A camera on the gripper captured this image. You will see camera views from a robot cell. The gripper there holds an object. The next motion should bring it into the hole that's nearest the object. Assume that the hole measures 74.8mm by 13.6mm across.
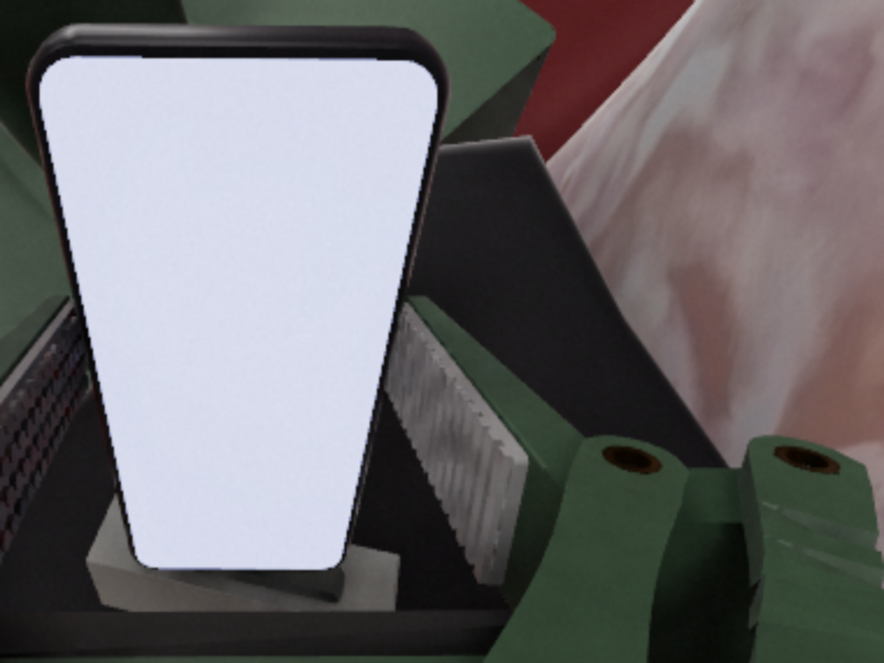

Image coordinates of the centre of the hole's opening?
[237, 561]
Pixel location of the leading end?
[239, 561]
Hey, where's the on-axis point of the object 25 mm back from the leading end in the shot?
[239, 519]
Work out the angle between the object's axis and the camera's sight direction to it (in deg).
30 deg
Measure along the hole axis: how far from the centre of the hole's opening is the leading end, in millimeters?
8.3 mm
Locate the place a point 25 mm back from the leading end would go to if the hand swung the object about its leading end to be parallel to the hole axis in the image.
[238, 523]
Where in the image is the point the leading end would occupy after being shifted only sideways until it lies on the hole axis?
[236, 550]
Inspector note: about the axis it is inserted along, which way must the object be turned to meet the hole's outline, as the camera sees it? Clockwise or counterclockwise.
clockwise
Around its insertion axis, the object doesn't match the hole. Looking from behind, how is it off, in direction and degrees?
Counter-clockwise by 13°
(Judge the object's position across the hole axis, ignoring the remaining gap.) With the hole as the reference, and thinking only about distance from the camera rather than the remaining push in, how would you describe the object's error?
Closer to the camera than the target
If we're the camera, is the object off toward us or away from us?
toward us
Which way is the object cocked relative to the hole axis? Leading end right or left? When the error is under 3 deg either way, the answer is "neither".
neither
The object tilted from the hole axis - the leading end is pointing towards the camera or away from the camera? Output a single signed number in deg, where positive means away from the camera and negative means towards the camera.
-3
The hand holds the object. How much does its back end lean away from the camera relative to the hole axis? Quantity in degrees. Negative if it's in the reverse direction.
3
